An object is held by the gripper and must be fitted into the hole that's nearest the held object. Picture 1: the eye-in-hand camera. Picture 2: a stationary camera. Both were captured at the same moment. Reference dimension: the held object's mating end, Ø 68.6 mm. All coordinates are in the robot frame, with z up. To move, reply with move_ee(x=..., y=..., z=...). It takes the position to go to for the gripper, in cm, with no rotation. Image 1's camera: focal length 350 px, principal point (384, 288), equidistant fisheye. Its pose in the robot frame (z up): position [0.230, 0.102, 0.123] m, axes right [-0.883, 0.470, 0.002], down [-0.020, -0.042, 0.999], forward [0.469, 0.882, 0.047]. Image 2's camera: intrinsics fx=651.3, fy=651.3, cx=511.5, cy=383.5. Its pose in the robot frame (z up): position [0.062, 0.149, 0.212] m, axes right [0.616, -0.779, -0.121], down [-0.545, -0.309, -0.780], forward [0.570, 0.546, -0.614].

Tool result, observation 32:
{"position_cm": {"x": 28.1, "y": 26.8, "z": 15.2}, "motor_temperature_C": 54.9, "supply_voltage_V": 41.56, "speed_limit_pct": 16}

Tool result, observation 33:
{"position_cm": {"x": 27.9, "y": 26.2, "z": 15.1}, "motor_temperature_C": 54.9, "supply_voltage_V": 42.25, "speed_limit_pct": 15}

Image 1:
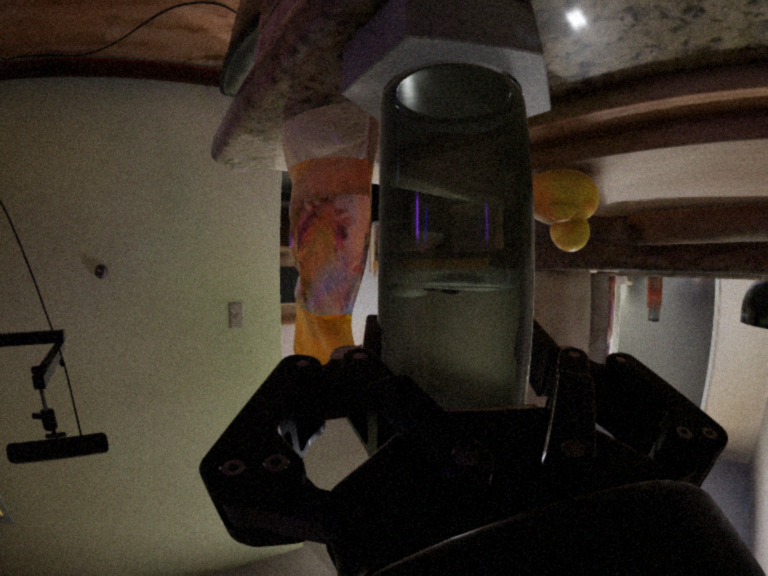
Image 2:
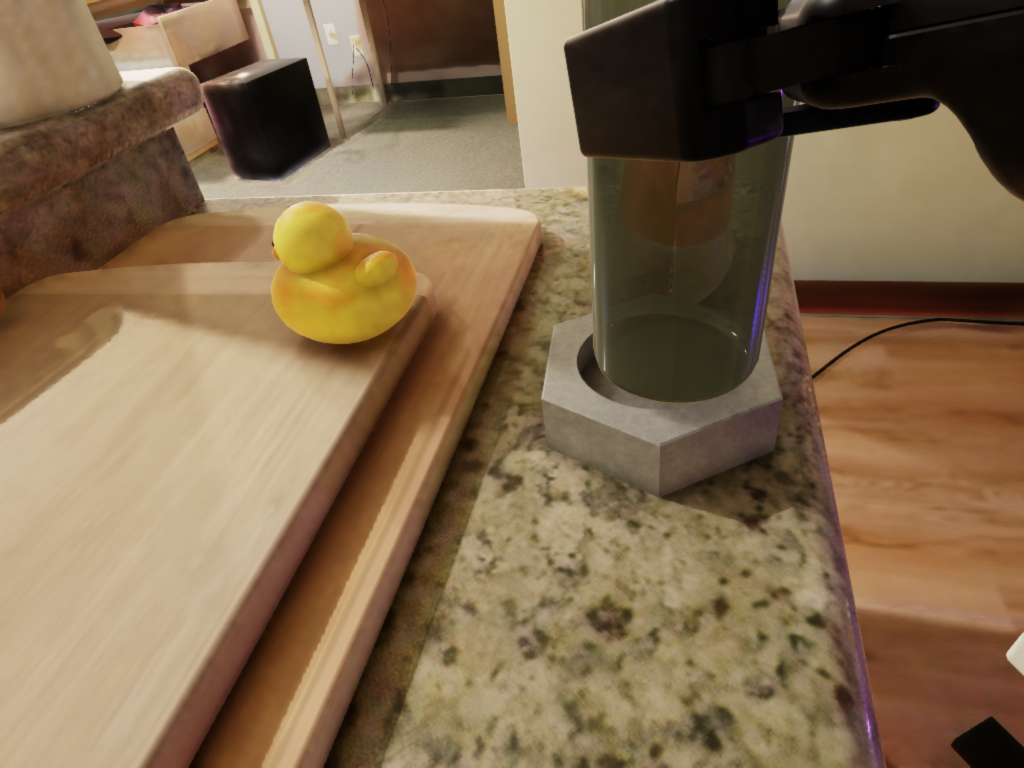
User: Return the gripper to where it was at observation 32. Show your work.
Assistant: Now at {"x": 27.9, "y": 26.2, "z": 15.1}
Move by {"x": 0.2, "y": 0.6, "z": 0.1}
x: 27.9 + 0.2 = 28.1
y: 26.2 + 0.6 = 26.8
z: 15.1 + 0.1 = 15.2
Answer: move_ee(x=28.1, y=26.8, z=15.2)
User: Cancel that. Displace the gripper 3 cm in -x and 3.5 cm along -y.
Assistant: move_ee(x=24.9, y=22.7, z=15.1)
